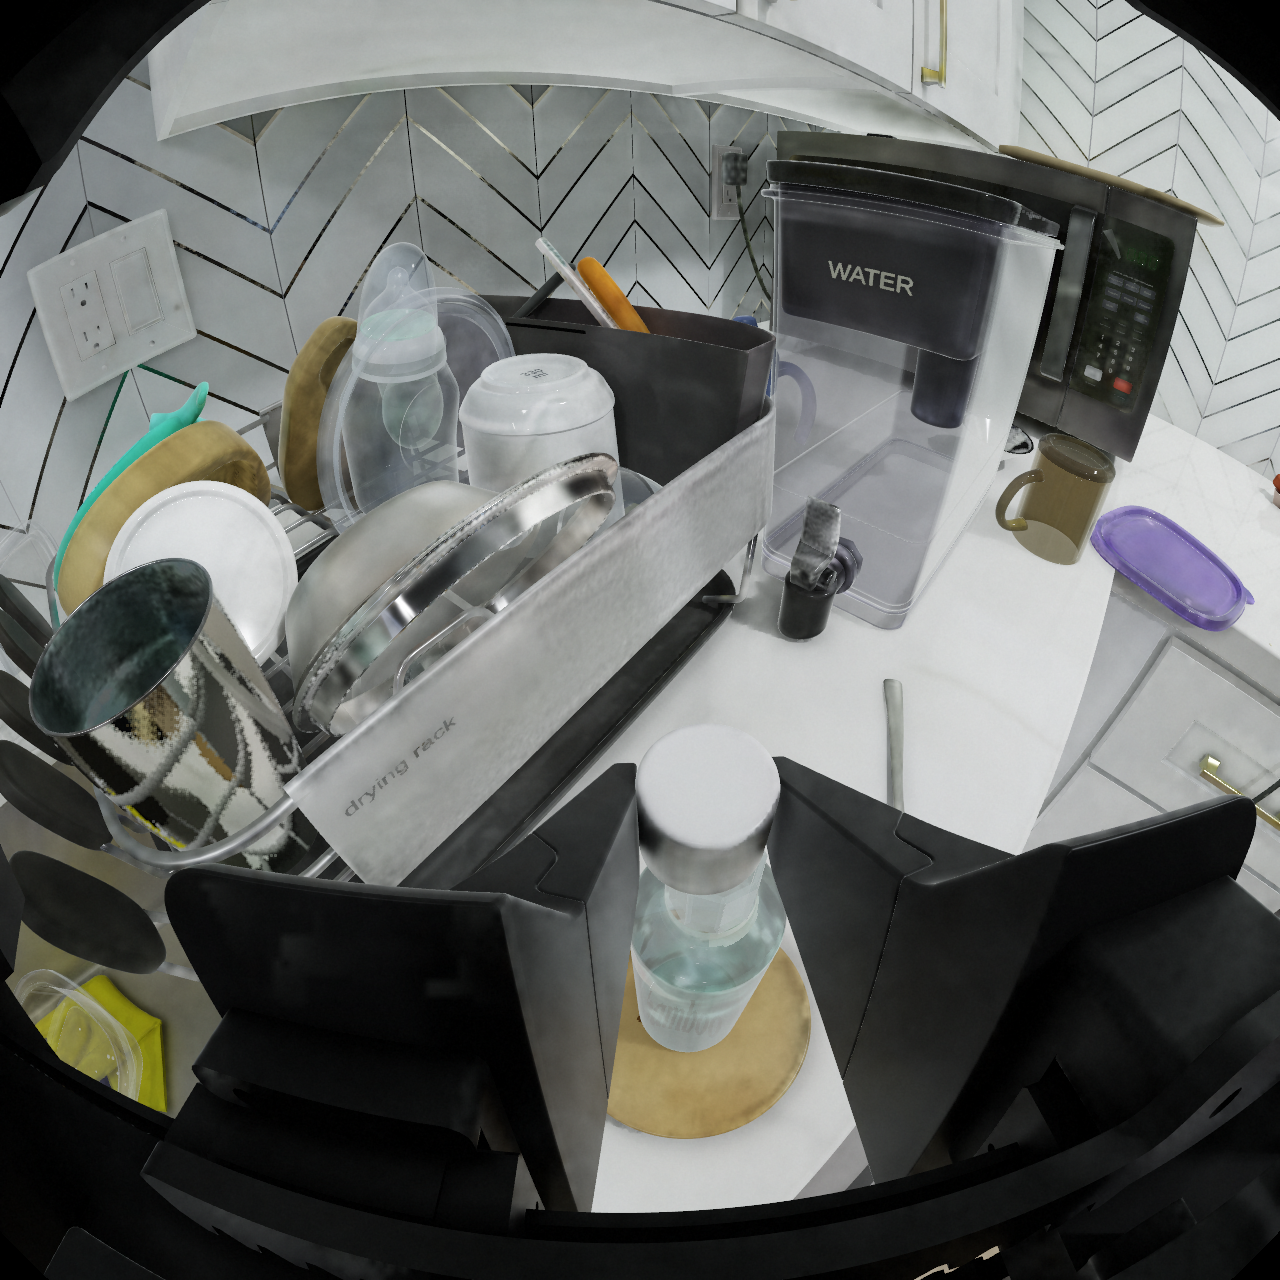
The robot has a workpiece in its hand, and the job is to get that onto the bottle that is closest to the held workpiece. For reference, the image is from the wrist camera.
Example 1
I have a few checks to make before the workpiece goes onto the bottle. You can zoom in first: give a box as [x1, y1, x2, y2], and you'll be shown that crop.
[580, 740, 800, 960]
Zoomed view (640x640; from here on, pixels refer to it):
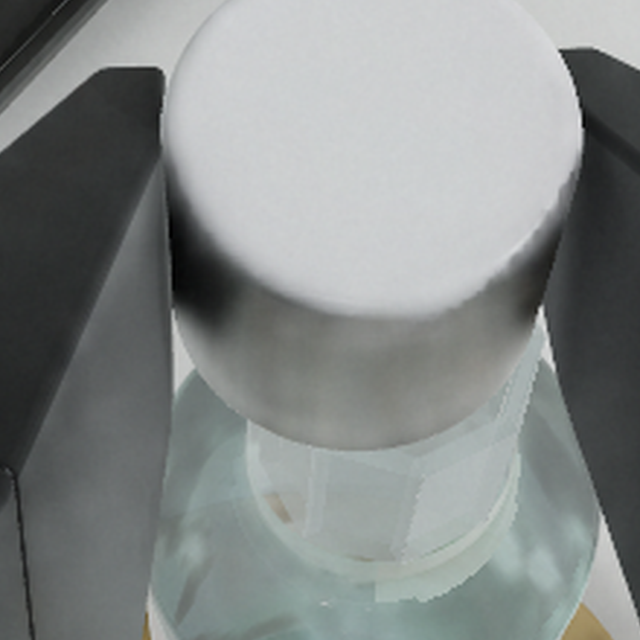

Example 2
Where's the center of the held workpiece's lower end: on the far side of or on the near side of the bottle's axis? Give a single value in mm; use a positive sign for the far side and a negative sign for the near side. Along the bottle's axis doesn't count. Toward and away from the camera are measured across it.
2.4

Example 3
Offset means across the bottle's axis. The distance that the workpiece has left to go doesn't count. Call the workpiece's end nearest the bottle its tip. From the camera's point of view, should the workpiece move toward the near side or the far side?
Toward the near side.
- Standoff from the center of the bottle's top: 3.5 mm

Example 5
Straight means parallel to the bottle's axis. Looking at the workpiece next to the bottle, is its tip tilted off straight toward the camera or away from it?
Its tip is tilted off away from the camera.
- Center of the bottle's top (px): [406, 348]
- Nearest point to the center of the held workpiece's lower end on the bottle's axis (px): [411, 324]
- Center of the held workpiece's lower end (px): [355, 282]

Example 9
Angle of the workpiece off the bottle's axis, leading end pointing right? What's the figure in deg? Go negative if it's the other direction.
0
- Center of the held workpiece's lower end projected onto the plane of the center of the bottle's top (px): [352, 307]
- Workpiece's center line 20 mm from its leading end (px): [372, 126]
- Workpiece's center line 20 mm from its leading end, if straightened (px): [376, 109]
